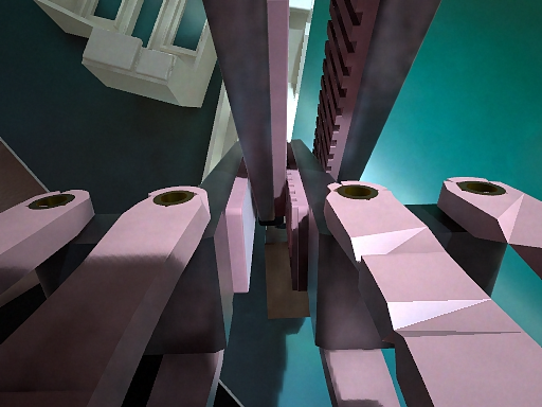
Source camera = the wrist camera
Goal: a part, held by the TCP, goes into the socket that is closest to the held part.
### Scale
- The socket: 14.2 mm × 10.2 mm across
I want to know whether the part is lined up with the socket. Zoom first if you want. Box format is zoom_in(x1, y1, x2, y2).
zoom_in(180, 150, 340, 310)
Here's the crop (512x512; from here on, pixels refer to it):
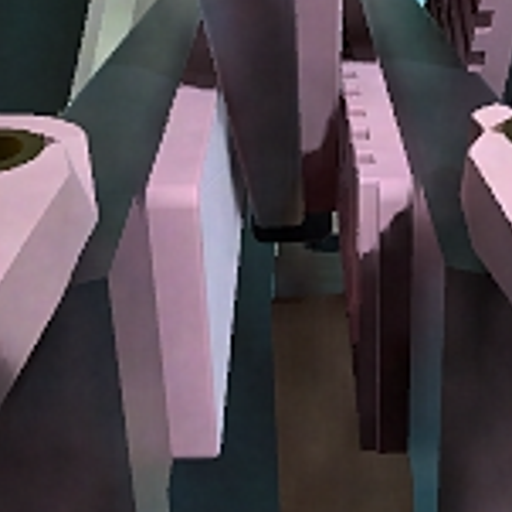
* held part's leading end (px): (291, 239)
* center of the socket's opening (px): (368, 240)
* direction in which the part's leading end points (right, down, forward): [0.03, 0.97, 0.25]
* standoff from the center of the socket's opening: 0.6 mm
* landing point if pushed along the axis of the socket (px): (291, 244)
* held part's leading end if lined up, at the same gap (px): (368, 235)
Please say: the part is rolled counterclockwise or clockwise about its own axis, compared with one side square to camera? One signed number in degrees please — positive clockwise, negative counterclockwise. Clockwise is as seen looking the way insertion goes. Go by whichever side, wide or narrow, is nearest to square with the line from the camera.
-6.2
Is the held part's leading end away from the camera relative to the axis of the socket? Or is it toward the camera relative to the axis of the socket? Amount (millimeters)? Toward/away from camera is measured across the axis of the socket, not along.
toward, 0.5 mm
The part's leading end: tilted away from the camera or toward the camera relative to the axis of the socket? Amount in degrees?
away, 7.3°
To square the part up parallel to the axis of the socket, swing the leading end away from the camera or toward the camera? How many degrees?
toward, 7.3°
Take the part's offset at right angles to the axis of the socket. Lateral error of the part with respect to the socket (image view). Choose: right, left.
Left
